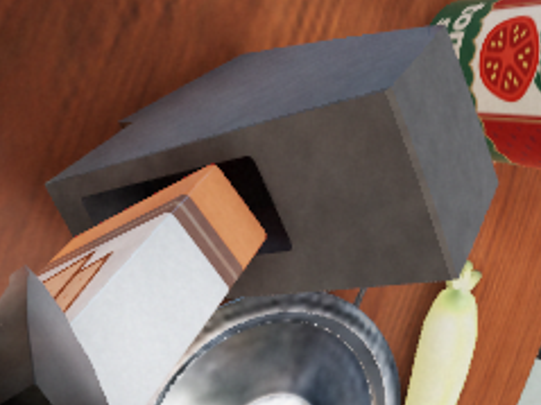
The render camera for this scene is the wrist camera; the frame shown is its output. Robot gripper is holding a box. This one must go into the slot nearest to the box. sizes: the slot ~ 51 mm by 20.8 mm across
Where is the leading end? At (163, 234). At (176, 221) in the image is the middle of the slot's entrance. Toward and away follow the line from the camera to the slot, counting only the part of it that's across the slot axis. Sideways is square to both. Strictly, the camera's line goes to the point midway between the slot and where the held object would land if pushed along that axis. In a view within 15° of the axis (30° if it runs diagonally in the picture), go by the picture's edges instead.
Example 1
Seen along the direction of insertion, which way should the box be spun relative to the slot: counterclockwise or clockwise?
It should be spun clockwise.
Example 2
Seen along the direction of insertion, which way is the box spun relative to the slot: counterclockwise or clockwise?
It's spun counterclockwise.
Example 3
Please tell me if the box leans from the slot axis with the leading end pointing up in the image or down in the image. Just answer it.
Up
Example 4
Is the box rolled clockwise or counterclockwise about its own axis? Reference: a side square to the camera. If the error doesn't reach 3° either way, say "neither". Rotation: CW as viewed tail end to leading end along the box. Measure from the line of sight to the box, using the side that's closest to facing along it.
Clockwise
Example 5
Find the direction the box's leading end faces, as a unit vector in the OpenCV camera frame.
[0.52, -0.57, 0.64]
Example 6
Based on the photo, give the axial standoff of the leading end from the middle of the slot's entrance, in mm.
5 mm
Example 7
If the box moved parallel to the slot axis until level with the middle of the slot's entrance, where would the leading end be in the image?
(175, 223)
